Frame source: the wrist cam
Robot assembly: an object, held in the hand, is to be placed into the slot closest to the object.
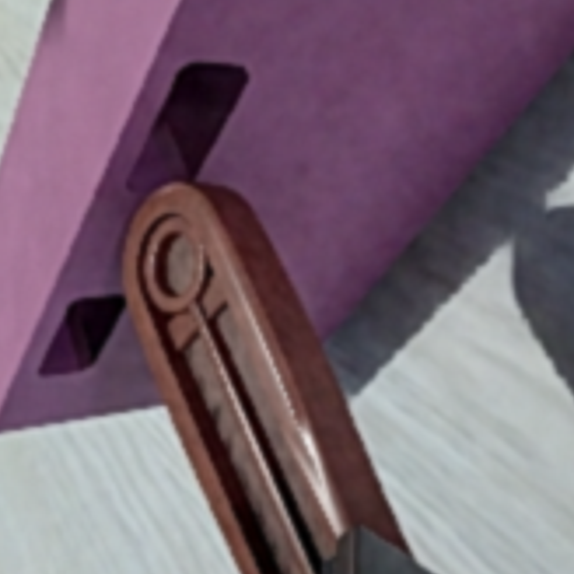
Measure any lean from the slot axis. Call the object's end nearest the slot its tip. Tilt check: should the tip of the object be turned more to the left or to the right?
right
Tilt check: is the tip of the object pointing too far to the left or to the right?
left
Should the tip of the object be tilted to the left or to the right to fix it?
The tip should be tilted to the right.
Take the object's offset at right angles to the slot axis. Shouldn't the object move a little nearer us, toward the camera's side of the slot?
Yes
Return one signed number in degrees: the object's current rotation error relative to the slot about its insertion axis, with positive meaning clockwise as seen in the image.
12
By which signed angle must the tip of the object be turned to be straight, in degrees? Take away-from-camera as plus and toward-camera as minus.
+2°
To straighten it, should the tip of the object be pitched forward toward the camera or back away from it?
The tip should be pitched back away from the camera.
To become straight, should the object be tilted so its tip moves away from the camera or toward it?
It should be tilted so its tip moves away from the camera.
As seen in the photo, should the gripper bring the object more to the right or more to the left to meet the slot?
It should bring it more to the right.
